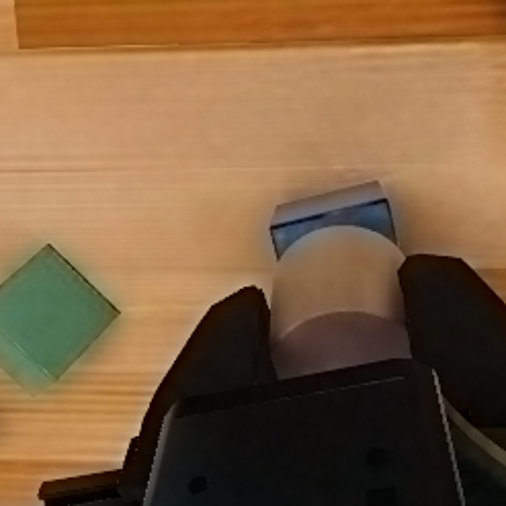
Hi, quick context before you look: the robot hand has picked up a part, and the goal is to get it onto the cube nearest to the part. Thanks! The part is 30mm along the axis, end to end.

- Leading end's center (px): (342, 285)
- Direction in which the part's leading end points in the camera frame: [0.07, -0.49, 0.87]
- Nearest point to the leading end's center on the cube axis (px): (343, 302)
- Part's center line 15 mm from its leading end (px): (344, 327)
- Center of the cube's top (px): (341, 272)
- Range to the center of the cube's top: 18.5 cm
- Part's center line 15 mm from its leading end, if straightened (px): (343, 308)
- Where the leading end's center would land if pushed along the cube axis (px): (340, 257)
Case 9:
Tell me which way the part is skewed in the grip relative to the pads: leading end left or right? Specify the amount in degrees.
0°
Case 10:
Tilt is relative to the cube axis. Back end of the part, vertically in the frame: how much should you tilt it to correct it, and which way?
16°, up
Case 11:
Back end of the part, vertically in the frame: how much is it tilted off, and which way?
16°, down
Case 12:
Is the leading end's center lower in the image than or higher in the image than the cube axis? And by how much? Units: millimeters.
3.6 mm higher
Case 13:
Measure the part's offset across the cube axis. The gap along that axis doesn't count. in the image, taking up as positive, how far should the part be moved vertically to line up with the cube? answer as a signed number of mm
-3.6 mm
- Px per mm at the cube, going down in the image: 4.0
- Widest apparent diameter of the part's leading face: 140 px
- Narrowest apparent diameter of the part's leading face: 117 px
